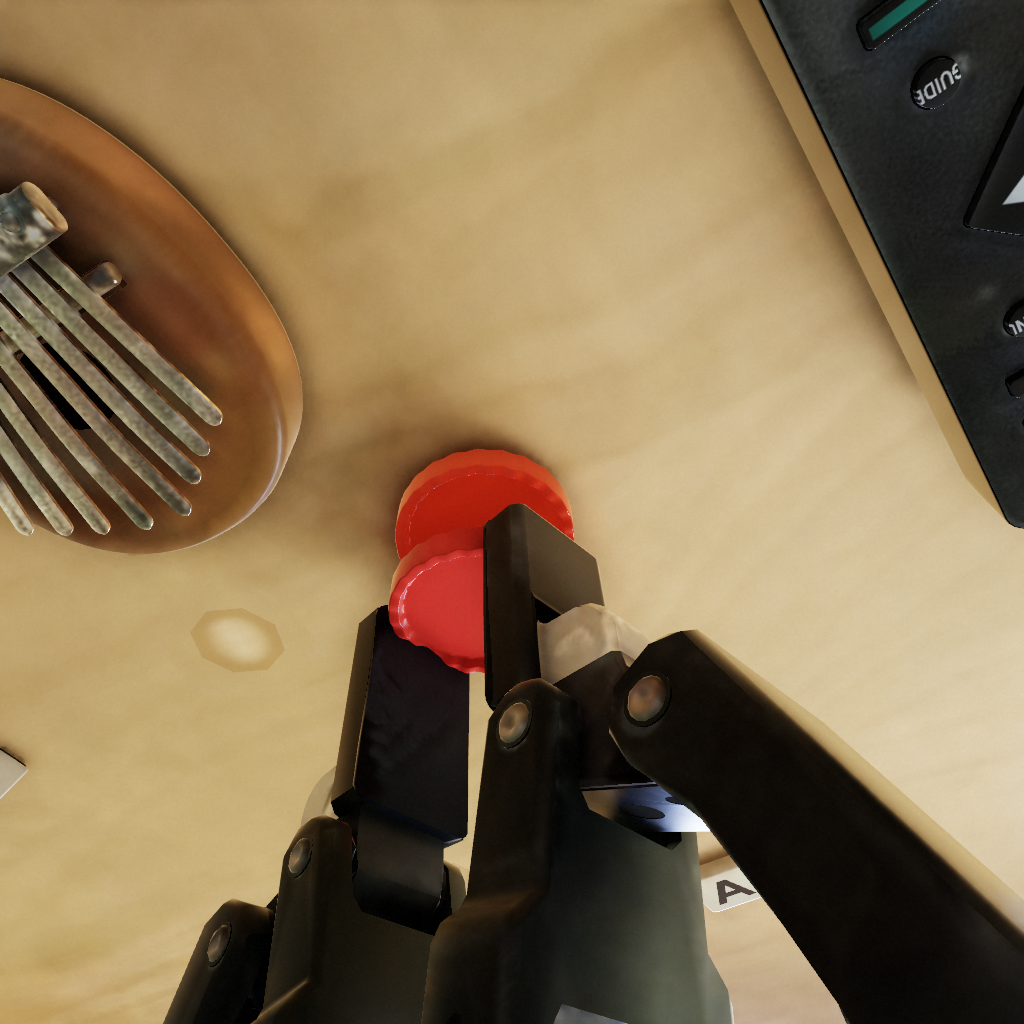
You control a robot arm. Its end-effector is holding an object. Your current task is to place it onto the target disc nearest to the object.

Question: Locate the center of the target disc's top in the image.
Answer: [484, 542]
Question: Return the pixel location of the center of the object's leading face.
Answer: [481, 591]
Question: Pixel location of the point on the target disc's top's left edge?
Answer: [394, 540]
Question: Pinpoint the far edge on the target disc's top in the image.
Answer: [483, 609]
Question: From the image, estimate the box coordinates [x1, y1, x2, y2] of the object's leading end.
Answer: [391, 525, 569, 648]
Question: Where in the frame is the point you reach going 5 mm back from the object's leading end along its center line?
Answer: [480, 612]
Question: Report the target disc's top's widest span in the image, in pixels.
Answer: 180
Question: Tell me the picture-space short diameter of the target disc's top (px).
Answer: 143
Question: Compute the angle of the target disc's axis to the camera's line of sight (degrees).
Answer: 37
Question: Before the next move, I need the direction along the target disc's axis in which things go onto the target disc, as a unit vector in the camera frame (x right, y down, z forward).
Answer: [-0.02, -0.58, 0.82]
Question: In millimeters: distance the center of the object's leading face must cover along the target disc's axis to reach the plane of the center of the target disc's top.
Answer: 4 mm
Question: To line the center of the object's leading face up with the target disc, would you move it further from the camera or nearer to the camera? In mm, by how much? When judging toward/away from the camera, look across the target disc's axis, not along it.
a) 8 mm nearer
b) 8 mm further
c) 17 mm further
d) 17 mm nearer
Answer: a
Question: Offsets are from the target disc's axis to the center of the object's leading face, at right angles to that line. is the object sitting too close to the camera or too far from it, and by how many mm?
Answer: too far from the camera, 8 mm
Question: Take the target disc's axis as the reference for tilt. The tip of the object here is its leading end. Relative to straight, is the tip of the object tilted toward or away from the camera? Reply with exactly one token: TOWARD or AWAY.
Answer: TOWARD
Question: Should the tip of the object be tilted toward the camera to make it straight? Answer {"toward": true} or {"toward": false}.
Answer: {"toward": false}
